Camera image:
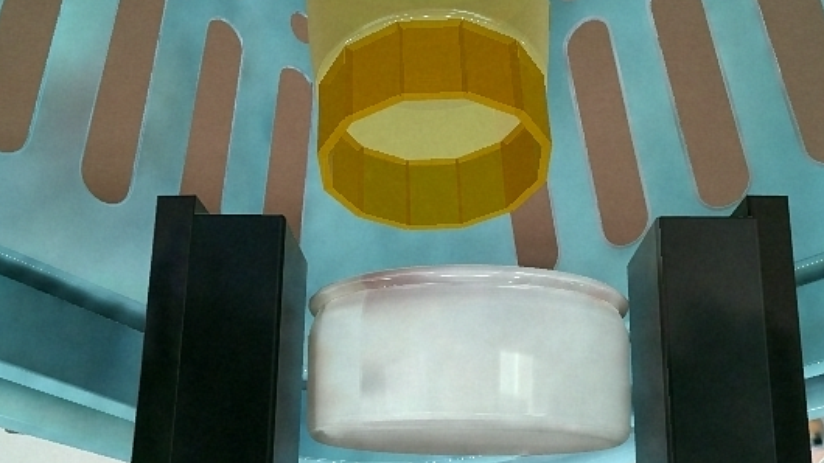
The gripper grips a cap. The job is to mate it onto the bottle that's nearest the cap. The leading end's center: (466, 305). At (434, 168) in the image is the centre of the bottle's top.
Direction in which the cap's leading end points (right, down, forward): [0.02, -0.96, 0.26]
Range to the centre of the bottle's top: 13.7 cm
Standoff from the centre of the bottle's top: 24.3 mm
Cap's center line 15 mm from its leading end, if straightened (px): (473, 419)
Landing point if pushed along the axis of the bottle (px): (457, 148)
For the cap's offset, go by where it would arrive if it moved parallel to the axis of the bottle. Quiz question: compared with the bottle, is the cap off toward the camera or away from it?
Toward it
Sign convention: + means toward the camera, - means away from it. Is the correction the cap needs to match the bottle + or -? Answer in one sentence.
The correction is -.
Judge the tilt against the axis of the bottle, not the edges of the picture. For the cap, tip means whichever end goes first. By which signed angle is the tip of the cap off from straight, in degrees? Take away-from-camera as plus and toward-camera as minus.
-14.8°
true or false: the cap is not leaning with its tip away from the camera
true
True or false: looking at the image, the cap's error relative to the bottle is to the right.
True
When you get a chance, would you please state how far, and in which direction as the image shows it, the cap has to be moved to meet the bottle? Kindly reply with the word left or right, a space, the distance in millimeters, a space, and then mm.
left 3.3 mm
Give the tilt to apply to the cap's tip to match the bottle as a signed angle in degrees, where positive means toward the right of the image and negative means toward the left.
-3.2°
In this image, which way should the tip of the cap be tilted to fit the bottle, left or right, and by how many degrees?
Left, 3.2 degrees
